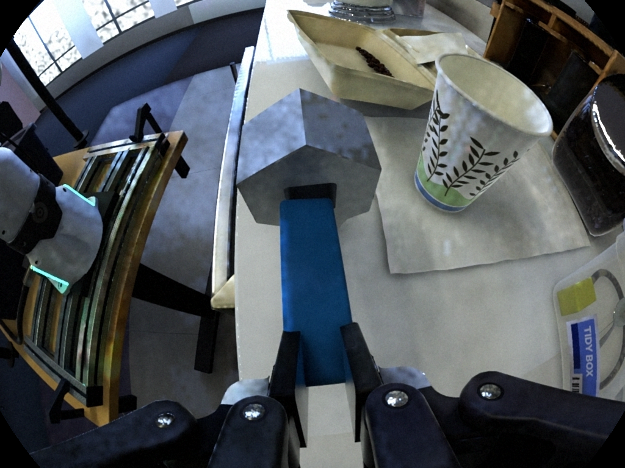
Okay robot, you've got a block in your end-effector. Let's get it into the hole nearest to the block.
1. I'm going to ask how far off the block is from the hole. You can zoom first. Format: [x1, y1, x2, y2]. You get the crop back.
[190, 130, 500, 440]
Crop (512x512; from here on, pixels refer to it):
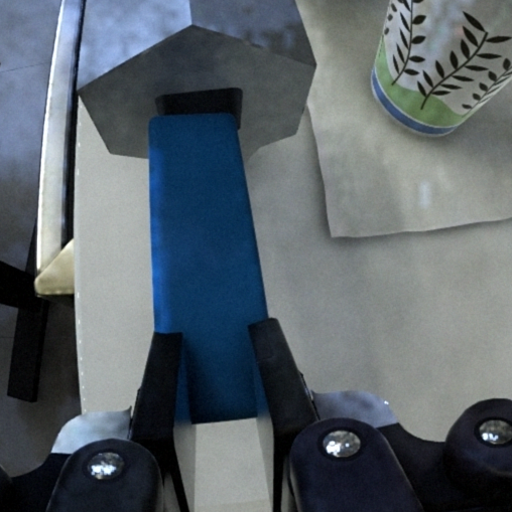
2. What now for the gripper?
Swing the block's back end 10° away from the viewer, pivoting on its leading end. Turn it 6° anticlockwise, as seen from its back end. Shift the block 3.6 mm to the right. Then push it straight in.
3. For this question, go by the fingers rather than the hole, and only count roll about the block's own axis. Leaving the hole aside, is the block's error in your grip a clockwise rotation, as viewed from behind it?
Yes
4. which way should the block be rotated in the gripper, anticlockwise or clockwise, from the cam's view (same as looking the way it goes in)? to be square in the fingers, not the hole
anticlockwise
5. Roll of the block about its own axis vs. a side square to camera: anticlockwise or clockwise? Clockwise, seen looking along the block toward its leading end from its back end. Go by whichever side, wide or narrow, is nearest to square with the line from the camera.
clockwise
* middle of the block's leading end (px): (191, 138)
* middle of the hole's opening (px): (200, 114)
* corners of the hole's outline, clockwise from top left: (153, 96), (243, 86), (240, 131), (164, 139)
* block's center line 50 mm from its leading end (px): (207, 305)
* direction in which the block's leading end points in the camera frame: [-0.09, -0.82, 0.56]
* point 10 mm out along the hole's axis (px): (203, 143)
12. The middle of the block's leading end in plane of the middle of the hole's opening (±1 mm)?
no
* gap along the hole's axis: 8.1 mm
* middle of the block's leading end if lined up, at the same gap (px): (203, 137)
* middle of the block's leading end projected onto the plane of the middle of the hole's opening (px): (188, 115)
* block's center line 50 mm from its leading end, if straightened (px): (208, 311)
